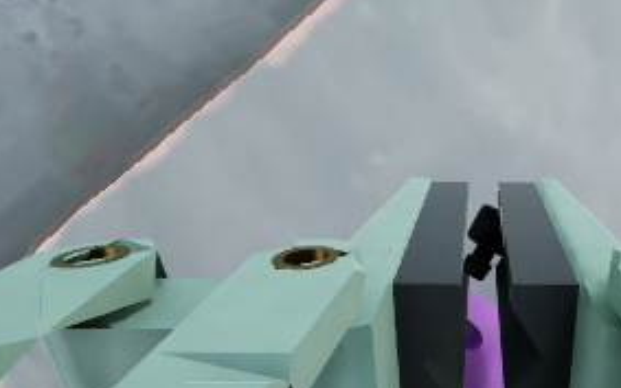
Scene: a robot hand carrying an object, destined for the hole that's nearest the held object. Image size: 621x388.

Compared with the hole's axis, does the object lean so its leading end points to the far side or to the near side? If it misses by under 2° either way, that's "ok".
Near side

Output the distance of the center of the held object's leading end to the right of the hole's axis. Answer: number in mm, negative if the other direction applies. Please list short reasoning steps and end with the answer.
Leading end at (471,276), hole at (461,331)
Gap along the axis ≈ 12.6 mm
Pushed straight in, it lands at (442,318)
Its miss has a component of 22.3 px left
Scale that way ≈ 4.63 px/mm
Offset = 22.3 / 4.63 = 4.8 mm
Answer: -4.8
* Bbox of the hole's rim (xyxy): [439, 313, 483, 350]
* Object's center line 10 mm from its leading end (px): (495,232)
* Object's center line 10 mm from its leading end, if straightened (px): (496,238)
